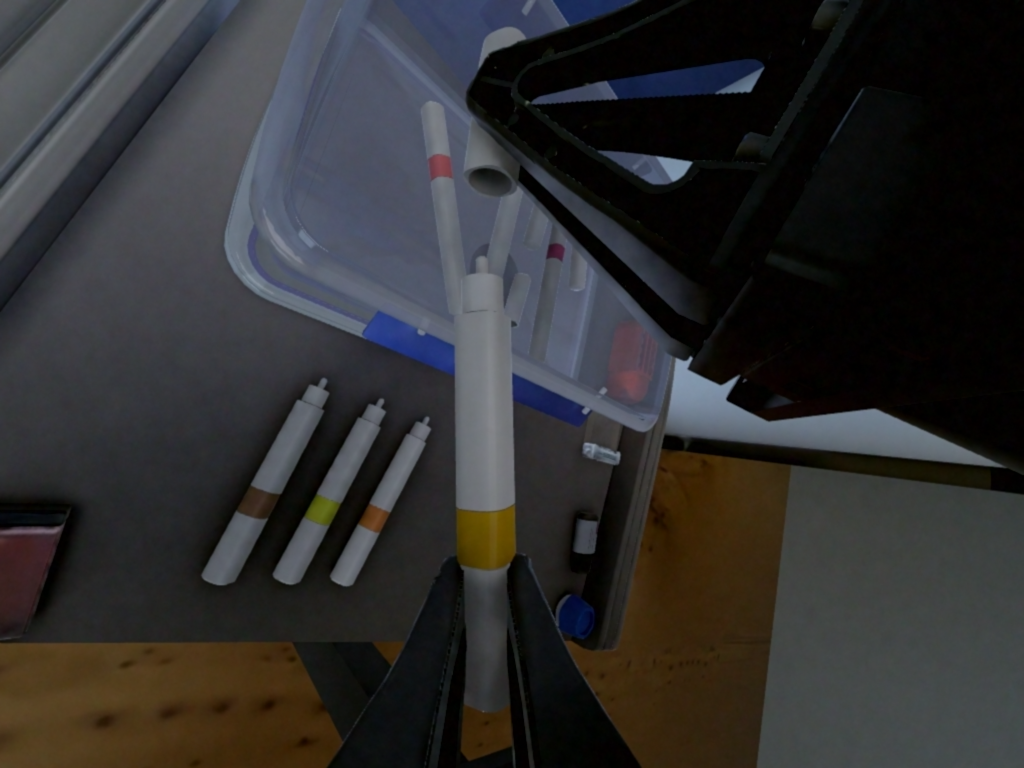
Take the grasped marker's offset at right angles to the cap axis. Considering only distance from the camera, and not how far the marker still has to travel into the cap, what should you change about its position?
Move it closer to the camera
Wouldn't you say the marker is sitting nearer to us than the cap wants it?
No
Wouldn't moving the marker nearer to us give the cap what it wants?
Yes
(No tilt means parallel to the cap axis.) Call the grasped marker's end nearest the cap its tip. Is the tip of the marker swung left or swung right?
It's swung left.
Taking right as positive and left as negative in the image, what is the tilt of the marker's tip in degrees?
-8°
